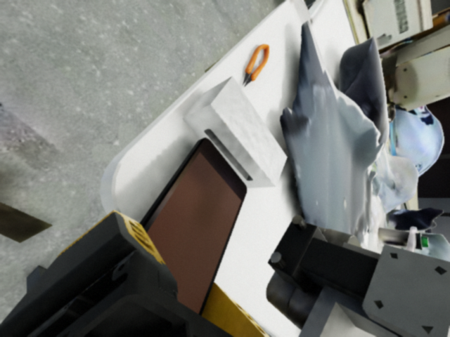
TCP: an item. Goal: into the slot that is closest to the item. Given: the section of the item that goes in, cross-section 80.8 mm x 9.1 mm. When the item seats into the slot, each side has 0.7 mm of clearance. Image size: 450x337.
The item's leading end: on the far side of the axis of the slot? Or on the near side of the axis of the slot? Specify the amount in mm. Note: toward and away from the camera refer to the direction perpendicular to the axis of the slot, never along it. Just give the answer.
0.2 mm to the near side
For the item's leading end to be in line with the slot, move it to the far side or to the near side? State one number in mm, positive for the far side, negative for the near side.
0.2
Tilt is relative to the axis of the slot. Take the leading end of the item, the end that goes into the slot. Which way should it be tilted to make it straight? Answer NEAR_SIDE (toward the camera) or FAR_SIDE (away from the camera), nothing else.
NEAR_SIDE
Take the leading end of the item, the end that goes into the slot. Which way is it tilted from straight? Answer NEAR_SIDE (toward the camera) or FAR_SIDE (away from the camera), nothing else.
FAR_SIDE
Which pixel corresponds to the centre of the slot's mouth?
(230, 157)
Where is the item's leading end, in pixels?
(226, 164)
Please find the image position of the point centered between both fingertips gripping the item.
(174, 260)
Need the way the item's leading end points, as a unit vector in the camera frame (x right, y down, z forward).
[0.35, -0.69, 0.64]
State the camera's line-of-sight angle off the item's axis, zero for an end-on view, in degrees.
49.3
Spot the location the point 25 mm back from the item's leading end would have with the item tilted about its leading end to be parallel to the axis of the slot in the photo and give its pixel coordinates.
(215, 182)
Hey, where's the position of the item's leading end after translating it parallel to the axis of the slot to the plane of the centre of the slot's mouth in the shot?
(230, 157)
